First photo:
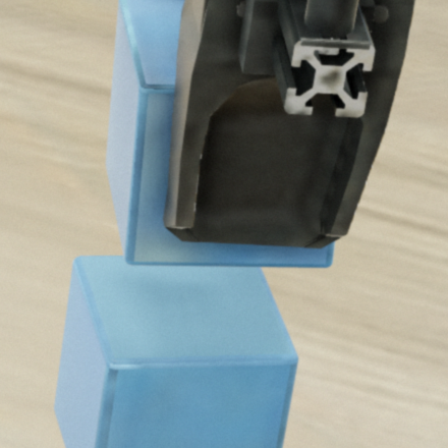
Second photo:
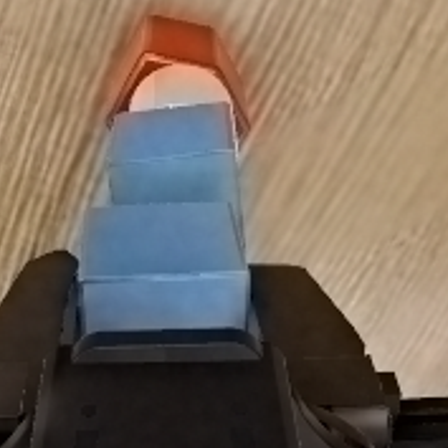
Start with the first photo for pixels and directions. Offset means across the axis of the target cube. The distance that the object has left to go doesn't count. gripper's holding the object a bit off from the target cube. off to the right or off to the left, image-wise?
to the right

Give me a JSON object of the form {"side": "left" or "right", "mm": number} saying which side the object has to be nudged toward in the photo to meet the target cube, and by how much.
{"side": "left", "mm": 2.6}

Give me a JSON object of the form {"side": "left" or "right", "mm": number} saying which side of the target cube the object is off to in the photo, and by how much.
{"side": "right", "mm": 2.6}

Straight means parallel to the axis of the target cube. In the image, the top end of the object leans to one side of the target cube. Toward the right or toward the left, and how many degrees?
Toward the left, 3°

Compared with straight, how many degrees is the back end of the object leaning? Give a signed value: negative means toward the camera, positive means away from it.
+3°

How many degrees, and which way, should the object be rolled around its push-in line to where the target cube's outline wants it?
7° counterclockwise.

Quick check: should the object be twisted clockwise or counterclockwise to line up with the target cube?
counterclockwise

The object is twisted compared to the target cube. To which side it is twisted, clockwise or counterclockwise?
Clockwise

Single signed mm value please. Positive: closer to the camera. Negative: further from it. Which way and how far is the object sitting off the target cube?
3.2

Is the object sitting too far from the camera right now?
No
